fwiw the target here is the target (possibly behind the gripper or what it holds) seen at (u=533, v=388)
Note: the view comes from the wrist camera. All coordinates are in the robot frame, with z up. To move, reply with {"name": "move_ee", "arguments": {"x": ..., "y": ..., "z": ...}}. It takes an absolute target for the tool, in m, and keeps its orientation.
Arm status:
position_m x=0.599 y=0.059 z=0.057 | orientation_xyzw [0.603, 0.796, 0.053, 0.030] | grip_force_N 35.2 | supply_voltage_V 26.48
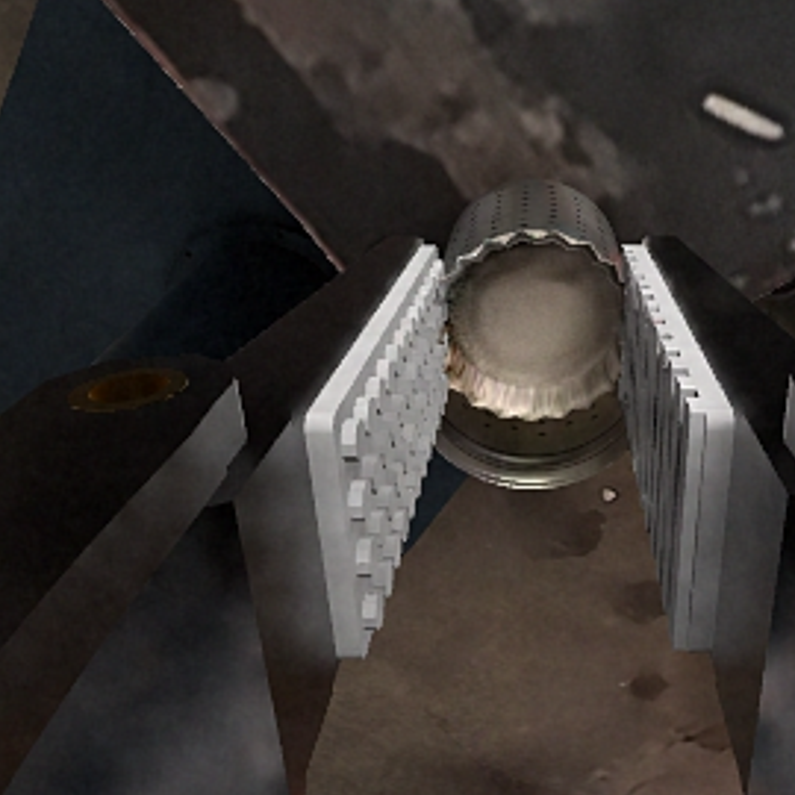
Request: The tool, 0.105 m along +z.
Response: {"name": "move_ee", "arguments": {"x": 0.599, "y": 0.059, "z": 0.162}}
